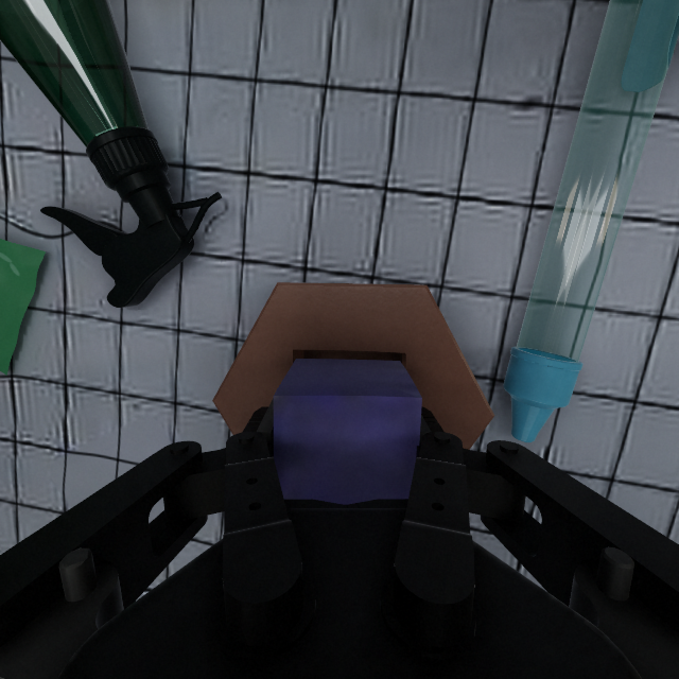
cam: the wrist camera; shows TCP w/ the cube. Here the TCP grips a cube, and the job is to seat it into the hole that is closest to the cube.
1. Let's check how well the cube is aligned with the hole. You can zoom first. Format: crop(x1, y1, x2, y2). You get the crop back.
crop(270, 310, 500, 540)
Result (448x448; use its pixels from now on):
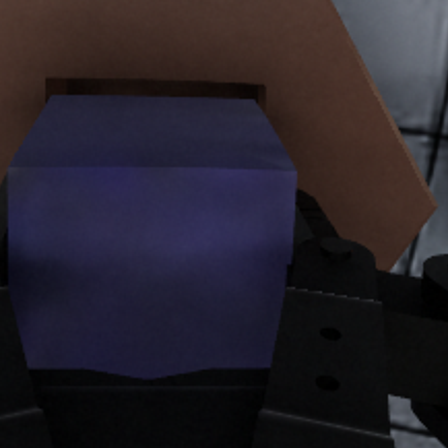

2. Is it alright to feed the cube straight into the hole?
Not yet. Tilt the cube's back end 6.5° left, pivoting on its leading end. Then slide it straight in.
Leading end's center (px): (150, 197)
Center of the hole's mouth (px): (152, 191)
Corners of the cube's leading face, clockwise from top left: (51, 93), (255, 98), (243, 293), (51, 290)
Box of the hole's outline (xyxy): [45, 75, 267, 304]
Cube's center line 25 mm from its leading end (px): (153, 243)
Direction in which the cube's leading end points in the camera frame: [0.00, -0.19, 0.98]
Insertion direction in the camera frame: [0.11, -0.16, 0.98]
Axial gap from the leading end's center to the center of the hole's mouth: 4.2 mm
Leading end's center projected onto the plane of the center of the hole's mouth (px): (151, 191)
